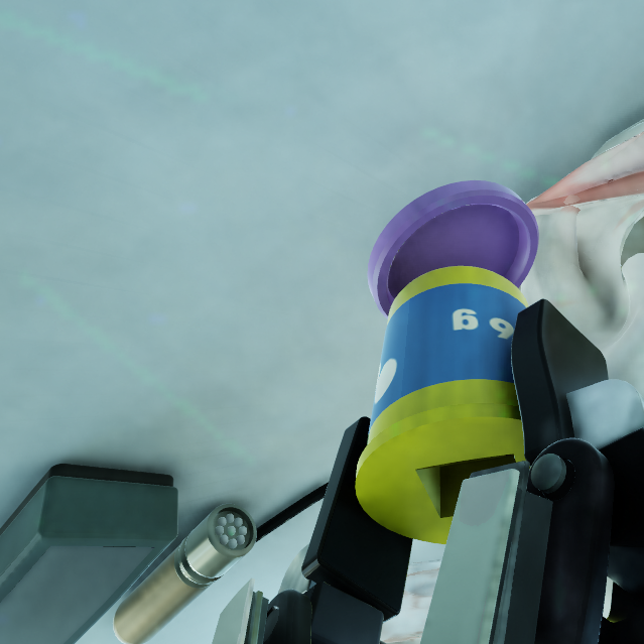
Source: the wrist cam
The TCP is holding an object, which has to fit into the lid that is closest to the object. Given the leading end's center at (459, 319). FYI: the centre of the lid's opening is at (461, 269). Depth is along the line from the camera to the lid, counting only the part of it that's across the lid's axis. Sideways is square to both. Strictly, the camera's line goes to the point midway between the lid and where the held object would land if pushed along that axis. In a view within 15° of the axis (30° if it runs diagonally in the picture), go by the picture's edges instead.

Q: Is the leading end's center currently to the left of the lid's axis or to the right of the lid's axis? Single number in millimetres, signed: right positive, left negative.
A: -7.2
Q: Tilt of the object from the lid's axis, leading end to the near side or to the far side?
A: far side
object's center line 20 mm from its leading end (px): (462, 379)
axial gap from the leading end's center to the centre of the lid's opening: 13.2 mm
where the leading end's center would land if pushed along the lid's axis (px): (441, 286)
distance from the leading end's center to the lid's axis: 7.5 mm
